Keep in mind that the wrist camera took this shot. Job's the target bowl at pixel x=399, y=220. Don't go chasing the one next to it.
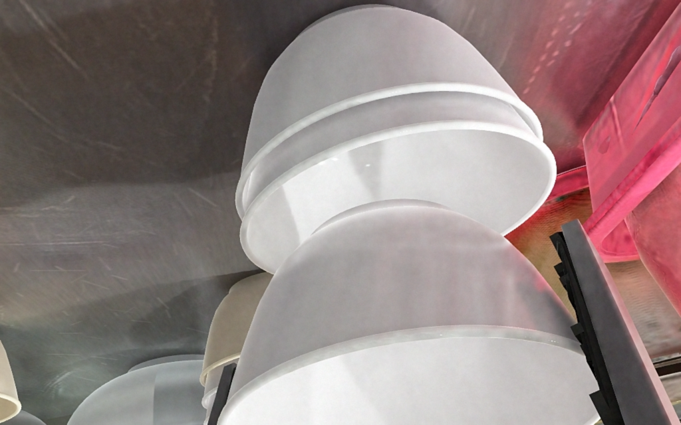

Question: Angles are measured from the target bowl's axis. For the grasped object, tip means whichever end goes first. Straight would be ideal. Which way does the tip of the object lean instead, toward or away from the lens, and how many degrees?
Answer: Away from the lens, 13°
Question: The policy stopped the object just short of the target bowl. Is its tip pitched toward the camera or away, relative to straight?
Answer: Its tip is pitched away from the camera.
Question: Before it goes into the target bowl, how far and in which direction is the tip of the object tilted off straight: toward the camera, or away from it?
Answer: 13° away from the camera
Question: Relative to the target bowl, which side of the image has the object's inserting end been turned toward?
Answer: Right
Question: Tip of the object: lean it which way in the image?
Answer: Left
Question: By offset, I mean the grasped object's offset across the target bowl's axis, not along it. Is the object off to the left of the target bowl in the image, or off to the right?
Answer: It's off to the left.
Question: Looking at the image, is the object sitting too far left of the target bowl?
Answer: Yes
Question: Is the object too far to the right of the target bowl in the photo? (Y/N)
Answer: N
